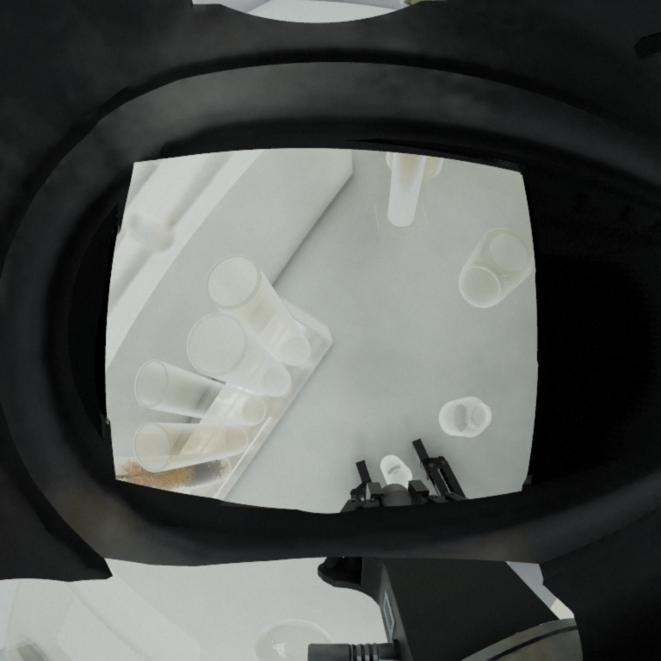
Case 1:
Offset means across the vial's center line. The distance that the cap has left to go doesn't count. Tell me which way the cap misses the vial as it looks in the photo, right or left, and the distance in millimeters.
Left, 8.4 millimeters
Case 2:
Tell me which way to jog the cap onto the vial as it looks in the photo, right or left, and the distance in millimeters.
Right, 8.4 millimeters
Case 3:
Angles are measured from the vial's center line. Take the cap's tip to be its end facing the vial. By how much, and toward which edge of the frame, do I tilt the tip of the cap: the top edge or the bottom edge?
13° toward the bottom edge
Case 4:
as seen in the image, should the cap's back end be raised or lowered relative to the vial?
it should be raised.
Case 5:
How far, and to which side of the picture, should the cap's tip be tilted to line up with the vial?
6° to the right
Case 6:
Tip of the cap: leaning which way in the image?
Left
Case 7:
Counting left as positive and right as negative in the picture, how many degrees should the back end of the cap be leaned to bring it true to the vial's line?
6°
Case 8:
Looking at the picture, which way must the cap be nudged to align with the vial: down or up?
Up
